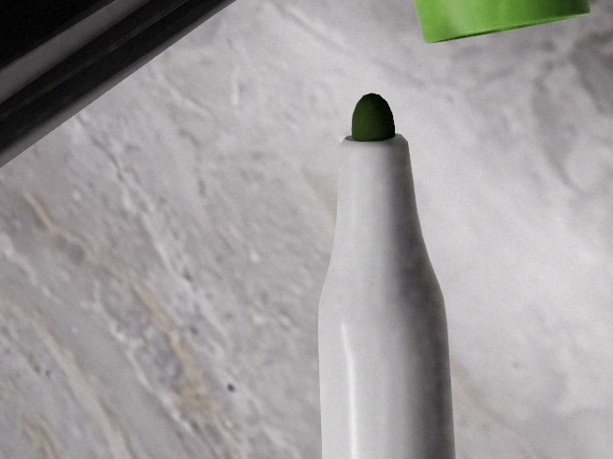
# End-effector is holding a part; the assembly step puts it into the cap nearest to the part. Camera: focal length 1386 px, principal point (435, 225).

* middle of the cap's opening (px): (507, 28)
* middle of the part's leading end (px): (371, 92)
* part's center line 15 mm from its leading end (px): (383, 335)
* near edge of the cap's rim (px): (511, 26)
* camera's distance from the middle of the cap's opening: 9.0 cm
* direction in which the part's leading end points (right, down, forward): [-0.04, -0.97, -0.22]
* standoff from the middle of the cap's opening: 2.4 mm
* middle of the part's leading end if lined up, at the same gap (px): (513, 65)
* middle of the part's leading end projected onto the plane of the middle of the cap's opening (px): (363, 52)
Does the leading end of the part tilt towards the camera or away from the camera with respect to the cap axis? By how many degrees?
7 degrees towards
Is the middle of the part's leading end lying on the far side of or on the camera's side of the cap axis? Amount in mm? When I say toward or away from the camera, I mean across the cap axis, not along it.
8.1 mm to the camera's side
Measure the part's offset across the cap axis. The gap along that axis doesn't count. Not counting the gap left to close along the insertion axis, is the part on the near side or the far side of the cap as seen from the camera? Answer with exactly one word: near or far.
near
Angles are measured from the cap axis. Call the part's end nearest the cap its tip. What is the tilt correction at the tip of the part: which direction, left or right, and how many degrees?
Left, 8°
